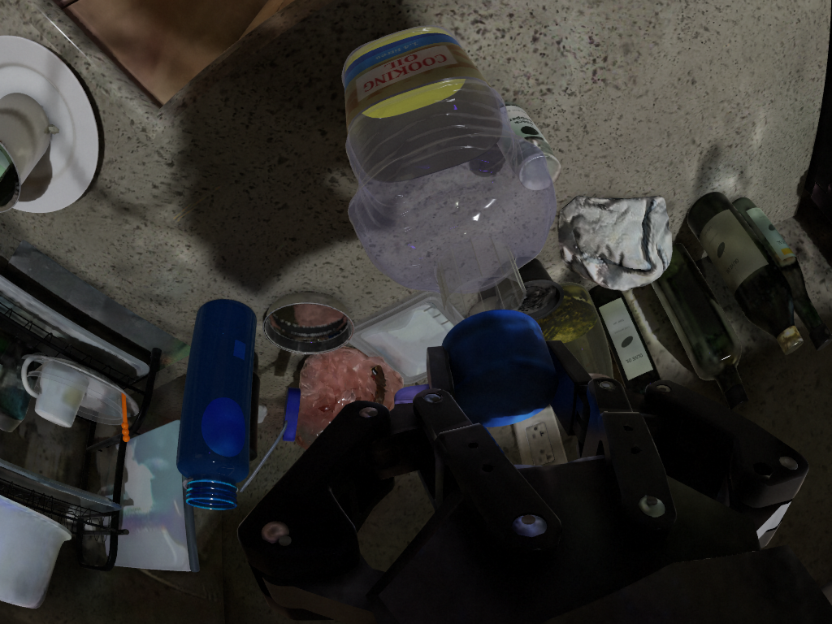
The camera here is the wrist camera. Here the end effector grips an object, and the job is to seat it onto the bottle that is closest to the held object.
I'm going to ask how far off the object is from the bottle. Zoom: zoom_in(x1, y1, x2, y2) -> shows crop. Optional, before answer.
zoom_in(360, 200, 590, 430)
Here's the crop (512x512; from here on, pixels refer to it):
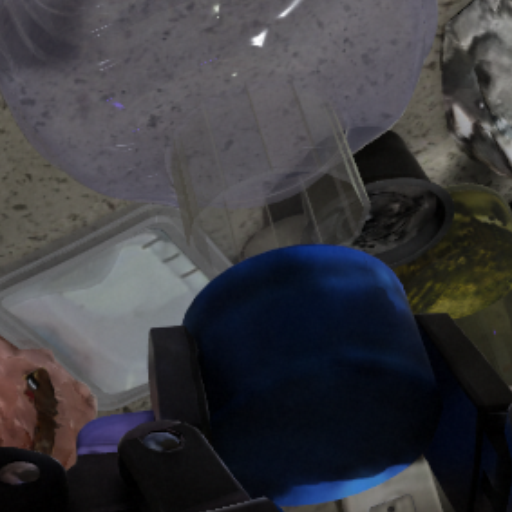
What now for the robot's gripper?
Swing the object's tail end 9° to the far side, pivoting on its leading end. Move the object 2.4 mm right. Then slide it straight on.
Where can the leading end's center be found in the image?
(293, 321)
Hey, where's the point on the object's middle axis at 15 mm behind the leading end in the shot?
(309, 388)
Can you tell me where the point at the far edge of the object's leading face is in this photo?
(310, 385)
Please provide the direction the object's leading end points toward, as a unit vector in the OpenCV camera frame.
[-0.07, -0.71, 0.70]
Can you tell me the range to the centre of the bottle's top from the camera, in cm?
18.2 cm
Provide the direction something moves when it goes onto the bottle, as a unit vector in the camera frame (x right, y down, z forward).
[-0.13, -0.80, 0.59]
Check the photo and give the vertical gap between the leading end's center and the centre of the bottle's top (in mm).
20.5
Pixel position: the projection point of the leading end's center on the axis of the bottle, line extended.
(305, 317)
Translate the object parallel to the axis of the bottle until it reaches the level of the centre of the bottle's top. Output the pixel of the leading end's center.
(268, 232)
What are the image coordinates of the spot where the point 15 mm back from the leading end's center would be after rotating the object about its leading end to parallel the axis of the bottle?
(312, 394)
